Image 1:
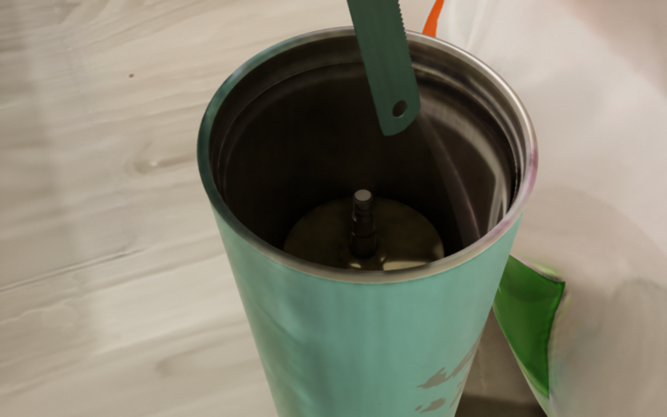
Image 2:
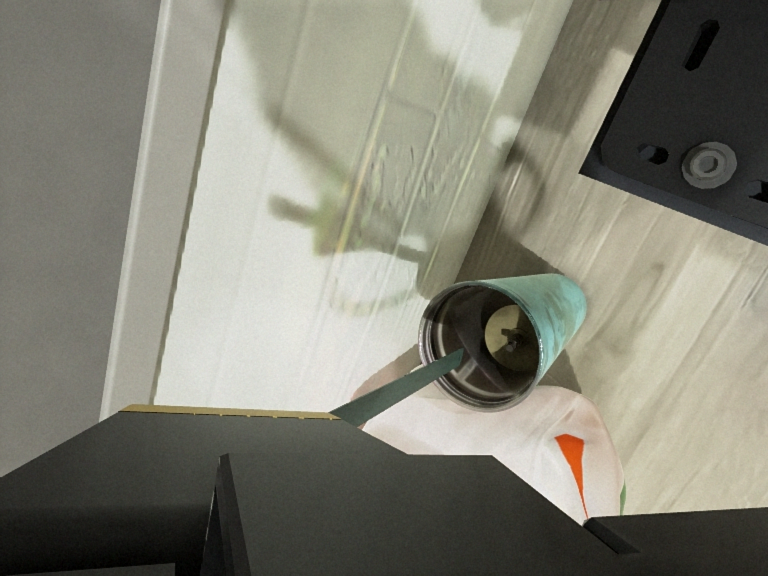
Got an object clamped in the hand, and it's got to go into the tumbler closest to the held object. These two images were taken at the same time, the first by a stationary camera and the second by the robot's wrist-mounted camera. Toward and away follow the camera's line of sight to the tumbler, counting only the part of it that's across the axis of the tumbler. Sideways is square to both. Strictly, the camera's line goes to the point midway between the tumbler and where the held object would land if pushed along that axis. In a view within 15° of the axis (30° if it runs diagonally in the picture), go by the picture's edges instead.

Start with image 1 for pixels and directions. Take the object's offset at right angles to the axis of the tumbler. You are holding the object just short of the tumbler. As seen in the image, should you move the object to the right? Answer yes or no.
No
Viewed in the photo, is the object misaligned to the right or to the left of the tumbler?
Right
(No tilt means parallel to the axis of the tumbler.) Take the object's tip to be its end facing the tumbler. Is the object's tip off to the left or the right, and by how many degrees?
The right, 13°
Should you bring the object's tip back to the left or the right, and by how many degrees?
The left, 13°
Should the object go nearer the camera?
No
